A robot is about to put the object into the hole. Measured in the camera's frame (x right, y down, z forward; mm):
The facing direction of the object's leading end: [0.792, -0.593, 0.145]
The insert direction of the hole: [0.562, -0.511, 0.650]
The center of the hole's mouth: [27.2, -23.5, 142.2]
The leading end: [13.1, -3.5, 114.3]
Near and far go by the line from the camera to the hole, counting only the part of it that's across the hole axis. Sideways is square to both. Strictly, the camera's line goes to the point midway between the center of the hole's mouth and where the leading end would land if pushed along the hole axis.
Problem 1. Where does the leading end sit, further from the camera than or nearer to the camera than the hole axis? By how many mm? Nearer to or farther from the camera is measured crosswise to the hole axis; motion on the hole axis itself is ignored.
Nearer, 5.4 mm
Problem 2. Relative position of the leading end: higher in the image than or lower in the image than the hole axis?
Lower
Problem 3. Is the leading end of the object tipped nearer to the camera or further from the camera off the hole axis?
Nearer
